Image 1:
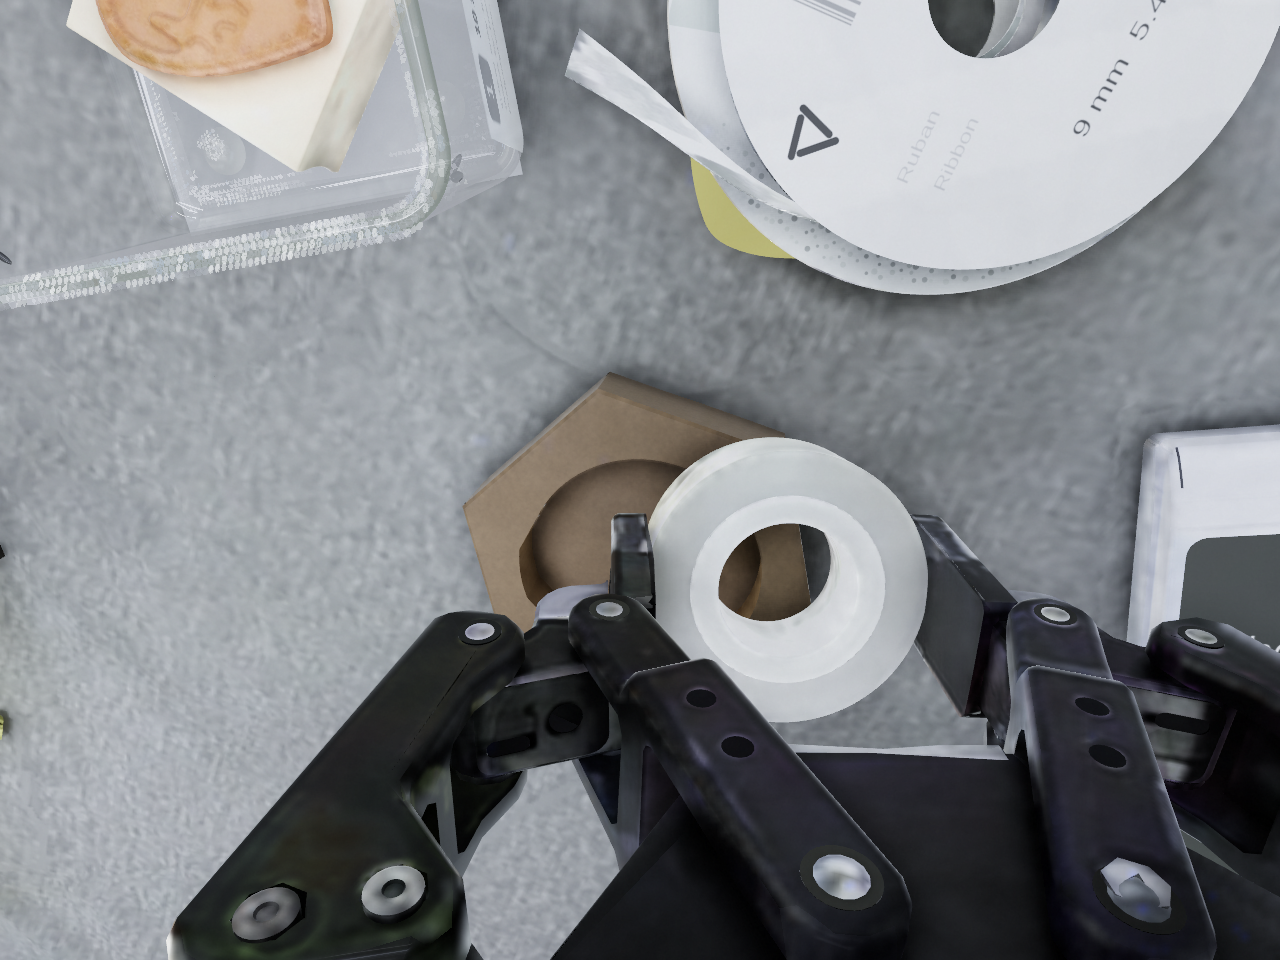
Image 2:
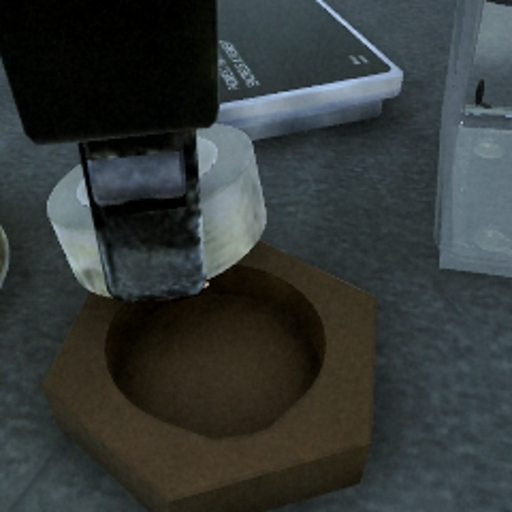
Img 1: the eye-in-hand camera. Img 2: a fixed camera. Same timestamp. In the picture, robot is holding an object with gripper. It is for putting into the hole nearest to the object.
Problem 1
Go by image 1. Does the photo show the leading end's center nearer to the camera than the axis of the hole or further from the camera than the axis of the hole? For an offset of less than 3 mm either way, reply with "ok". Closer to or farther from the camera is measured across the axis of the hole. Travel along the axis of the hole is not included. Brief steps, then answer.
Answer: Image 1: leading end at (763, 562), hole at (638, 569)
Image 2: leading end at (167, 239), hole at (213, 339)
Let g be the gap along the axis, d the offset away from image 1's camera, and s the offset to the right in image 1
s ≈ 27.0 mm
In image 1 it looks -8.7 mm out along the axis: 0.46 g + 0.88 d - 0.14 s = -8.7
In image 2 it looks 27.3 mm out along the axis: 0.66 g - 0.02 d + 0.75 s = 27.3
Solving: g = 10.3 mm, d = -11.0 mm
So: nearer

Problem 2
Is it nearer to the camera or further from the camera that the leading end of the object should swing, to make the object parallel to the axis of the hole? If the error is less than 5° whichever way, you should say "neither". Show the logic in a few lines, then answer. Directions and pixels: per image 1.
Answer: Leading end at (763, 562)
10 mm back along its center line: (772, 576)
If it were straight, that would be at (764, 584)
The difference has a component of 8.5 px nearer to the camera
At about 4.52 px/mm, that's 8.5 / 4.52 = 1.9 mm
Its tail end leans asin(1.9 / 10) = 11° that way, so its leading end points further from the camera
So: nearer

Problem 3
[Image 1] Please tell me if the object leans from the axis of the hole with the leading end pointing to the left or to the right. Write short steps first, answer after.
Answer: Leading end at (763, 562)
10 mm back along its center line: (772, 576)
If it were straight, that would be at (764, 584)
The difference has a component of 6.8 px to the right
At about 5.09 px/mm, that's 6.8 / 5.09 = 1.3 mm
Its tail end leans asin(1.3 / 10) = 7° that way, so its leading end points to the left
So: left

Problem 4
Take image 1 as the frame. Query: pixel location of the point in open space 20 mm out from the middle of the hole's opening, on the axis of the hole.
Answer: (626, 612)

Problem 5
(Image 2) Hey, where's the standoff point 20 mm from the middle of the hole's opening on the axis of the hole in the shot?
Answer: (209, 279)

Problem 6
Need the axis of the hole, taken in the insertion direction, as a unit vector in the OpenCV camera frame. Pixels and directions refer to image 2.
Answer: [0.12, 0.69, 0.72]

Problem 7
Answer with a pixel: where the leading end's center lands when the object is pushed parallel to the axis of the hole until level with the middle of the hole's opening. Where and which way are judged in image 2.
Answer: (170, 268)

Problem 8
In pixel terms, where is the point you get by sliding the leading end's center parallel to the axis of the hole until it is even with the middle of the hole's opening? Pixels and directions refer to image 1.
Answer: (762, 541)
